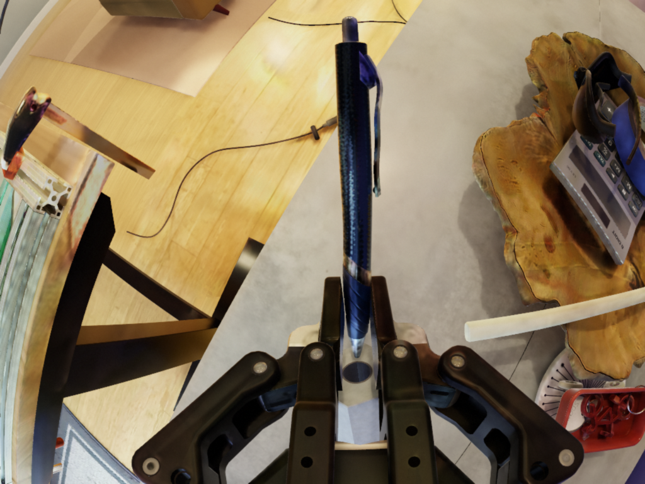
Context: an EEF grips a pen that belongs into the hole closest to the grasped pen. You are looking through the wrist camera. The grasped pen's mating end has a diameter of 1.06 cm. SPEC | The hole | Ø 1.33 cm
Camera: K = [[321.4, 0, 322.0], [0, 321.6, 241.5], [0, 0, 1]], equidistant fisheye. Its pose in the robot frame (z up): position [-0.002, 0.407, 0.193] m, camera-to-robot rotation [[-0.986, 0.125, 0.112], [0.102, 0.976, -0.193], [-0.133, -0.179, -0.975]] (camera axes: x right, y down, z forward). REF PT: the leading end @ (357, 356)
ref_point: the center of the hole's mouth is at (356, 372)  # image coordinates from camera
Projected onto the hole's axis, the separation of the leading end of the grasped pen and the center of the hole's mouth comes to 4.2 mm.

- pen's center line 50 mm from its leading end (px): (357, 267)
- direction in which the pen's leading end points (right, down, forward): [0.05, 0.91, 0.41]
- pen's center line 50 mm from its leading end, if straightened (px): (344, 267)
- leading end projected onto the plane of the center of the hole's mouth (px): (357, 361)

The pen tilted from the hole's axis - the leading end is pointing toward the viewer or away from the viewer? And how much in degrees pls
away, 1°

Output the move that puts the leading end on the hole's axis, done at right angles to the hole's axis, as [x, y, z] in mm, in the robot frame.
[0.6, 4.0, 5.8]

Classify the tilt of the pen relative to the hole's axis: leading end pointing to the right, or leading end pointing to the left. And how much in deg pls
left, 6°

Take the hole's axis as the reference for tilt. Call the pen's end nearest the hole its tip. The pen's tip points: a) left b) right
a

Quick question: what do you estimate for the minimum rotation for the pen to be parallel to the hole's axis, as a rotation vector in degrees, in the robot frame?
[1, 3, 5]

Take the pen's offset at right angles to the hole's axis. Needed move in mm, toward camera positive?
7 mm

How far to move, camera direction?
7 mm toward the camera.

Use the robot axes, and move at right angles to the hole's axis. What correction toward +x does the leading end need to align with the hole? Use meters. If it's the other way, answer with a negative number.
+0.001
